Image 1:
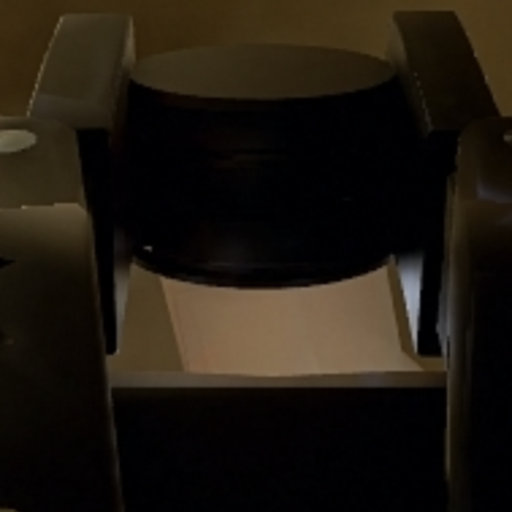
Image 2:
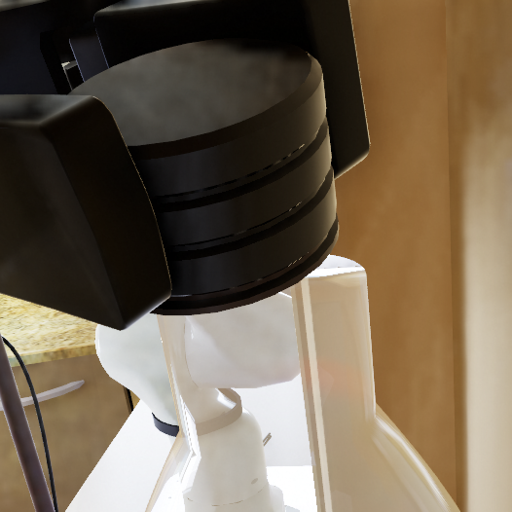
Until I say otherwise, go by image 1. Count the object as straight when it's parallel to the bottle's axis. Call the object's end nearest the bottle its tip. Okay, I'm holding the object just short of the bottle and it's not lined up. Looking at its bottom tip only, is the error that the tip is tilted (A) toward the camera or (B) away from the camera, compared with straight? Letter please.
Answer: A
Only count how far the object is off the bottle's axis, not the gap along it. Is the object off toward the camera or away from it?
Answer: toward
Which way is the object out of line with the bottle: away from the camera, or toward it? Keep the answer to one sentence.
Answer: It is out of line toward the camera.
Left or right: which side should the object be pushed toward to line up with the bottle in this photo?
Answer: right
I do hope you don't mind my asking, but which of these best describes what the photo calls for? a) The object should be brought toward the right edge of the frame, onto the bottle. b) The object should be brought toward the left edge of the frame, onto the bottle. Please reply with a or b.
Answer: a
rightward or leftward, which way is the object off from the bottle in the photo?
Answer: leftward
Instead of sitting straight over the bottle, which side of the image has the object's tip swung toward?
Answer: Left
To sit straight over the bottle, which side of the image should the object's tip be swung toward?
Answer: Right
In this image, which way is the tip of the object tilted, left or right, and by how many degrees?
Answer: Left, 12 degrees
